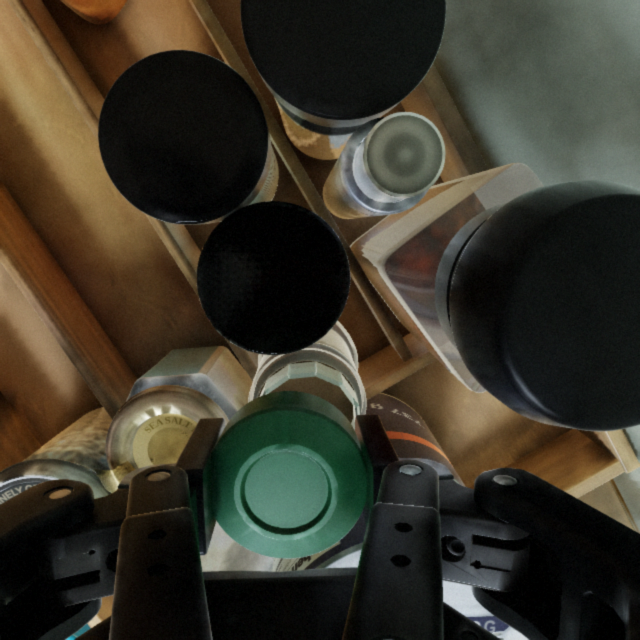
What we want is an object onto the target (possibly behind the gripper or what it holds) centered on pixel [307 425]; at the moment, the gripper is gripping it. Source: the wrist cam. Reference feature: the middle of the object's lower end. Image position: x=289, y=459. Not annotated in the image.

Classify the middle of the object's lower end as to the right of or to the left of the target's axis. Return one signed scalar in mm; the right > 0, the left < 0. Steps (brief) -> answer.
Leading end at x=289, y=459, target at x=307, y=425
Gap along the axis ≈ 20.9 mm
Pushed straight on, it lands at x=290, y=430
Its miss has a component of 16.6 px to the left
Scale that way ≈ 3.17 px/mm
Offset = 16.6 / 3.17 = 5.2 mm
=> -5.2
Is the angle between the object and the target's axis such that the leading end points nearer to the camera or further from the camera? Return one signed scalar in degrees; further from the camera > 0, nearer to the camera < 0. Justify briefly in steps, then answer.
If it were straight, the object would be seen about 25° from end-on
It's seen about 25° from end-on
Its rear end leans 25 - 25 = 0°
=> 0
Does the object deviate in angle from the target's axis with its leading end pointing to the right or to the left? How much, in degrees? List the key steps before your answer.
Leading end at x=289, y=459
10 mm back along its center line: x=287, y=476
If it were straight, that would be at x=288, y=476
The difference has a component of 0.7 px to the left
At about 3.86 px/mm, that's 0.7 / 3.86 = 0.2 mm
Its rear end leans asin(0.2 / 10) = 1° that way, so its leading end points to the right
=> Right, 1°
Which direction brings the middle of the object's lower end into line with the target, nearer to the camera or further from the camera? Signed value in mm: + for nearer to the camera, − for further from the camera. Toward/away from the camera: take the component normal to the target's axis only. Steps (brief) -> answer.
Leading end at x=289, y=459, target at x=307, y=425
Gap along the axis ≈ 20.9 mm
Pushed straight on, it lands at x=290, y=430
Its miss has a component of 6.0 px further from the camera
Scale that way ≈ 3.0 px/mm
Offset = 6.0 / 3.0 = 2.0 mm
=> 2.0
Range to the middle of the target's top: 17.2 cm
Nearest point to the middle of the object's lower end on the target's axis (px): x=308, y=452
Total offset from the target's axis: 5.6 mm
